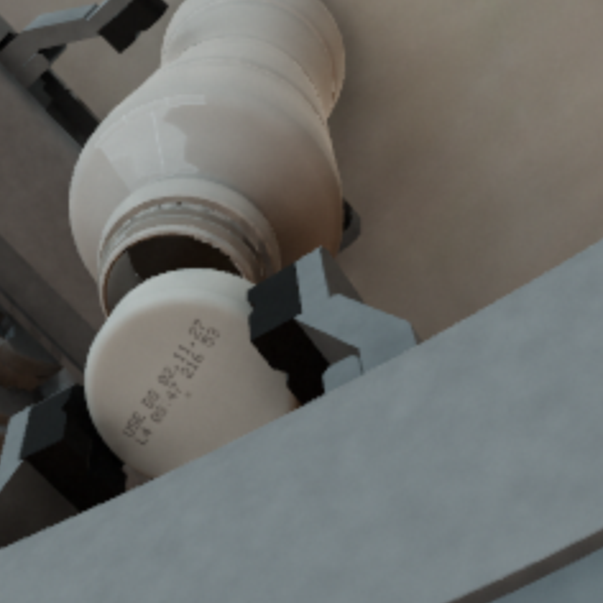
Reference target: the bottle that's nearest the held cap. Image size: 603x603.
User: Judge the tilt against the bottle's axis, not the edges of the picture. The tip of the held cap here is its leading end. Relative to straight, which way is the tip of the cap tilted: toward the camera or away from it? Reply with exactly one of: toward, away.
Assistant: away
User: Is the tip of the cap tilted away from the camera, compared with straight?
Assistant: Yes
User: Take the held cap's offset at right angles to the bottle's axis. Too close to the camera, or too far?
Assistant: Too close.
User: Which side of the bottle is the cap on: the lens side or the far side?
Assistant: the lens side
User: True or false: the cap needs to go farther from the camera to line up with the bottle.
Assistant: True
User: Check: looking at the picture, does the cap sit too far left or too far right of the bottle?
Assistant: Too far right
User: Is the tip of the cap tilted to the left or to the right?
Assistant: The tip is tilted to the right.
